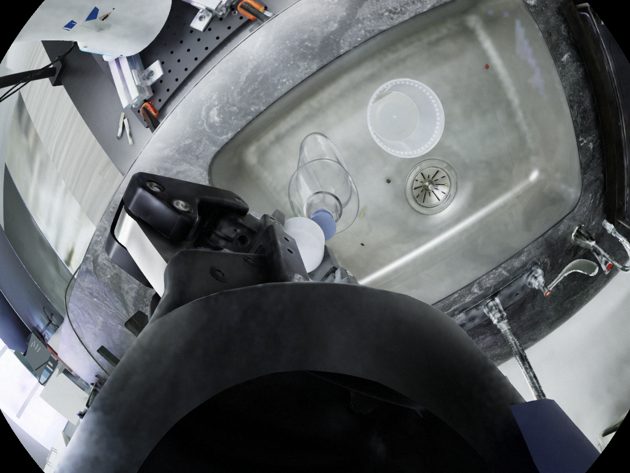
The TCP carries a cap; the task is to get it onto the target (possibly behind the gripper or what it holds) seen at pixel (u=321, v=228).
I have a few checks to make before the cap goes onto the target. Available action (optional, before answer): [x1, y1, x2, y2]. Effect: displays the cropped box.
[270, 170, 380, 280]
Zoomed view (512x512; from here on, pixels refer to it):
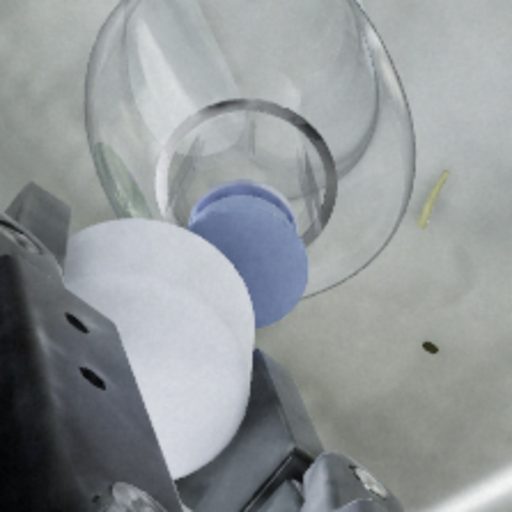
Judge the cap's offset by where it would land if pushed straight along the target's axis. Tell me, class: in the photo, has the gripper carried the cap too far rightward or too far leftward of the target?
It has carried it too far leftward.
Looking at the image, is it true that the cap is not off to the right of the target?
Yes
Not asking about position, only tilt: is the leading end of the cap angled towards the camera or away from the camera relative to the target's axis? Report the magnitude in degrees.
away, 1.3°
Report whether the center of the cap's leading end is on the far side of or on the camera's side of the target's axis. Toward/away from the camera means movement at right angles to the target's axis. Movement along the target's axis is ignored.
far side
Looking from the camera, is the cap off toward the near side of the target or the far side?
Far side
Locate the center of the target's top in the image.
(240, 272)
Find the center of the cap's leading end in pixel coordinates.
(139, 323)
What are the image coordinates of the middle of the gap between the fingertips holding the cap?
(129, 335)
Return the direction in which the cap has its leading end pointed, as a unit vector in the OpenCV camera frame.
[0.06, -0.46, 0.89]
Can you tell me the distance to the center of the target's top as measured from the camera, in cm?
17.2 cm
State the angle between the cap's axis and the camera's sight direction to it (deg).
28.8°
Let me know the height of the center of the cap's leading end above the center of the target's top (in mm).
14.9 mm
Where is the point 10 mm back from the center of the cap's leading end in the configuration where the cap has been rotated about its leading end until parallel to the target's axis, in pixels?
(131, 360)
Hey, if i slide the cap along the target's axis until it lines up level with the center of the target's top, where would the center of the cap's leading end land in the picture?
(150, 275)
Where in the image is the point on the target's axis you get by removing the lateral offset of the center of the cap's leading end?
(236, 320)
